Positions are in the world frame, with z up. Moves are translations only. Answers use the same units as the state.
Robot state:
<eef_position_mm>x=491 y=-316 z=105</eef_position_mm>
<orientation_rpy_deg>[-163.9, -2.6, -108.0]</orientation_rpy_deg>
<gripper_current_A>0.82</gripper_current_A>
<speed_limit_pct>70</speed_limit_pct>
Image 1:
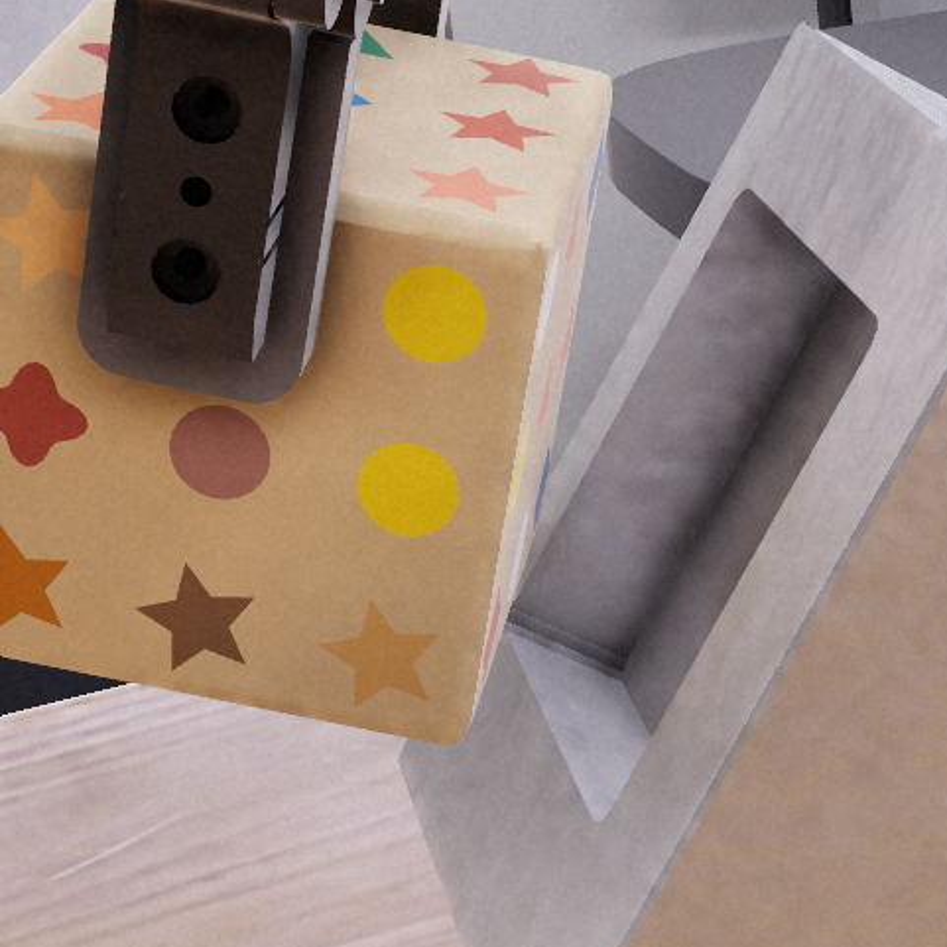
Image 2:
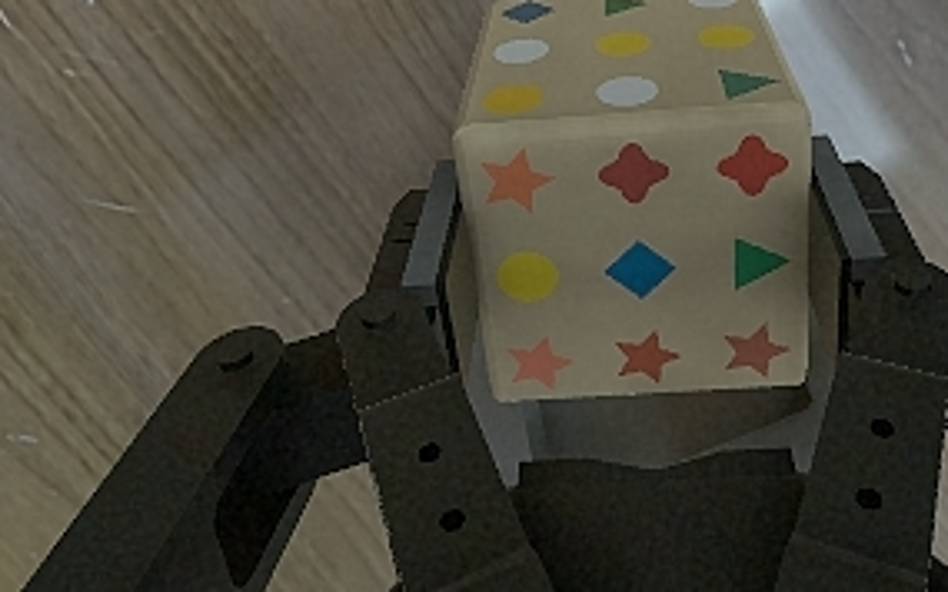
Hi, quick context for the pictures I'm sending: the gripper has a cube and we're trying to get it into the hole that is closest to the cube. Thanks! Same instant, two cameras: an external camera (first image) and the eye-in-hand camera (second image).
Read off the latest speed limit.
70%
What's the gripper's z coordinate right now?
105
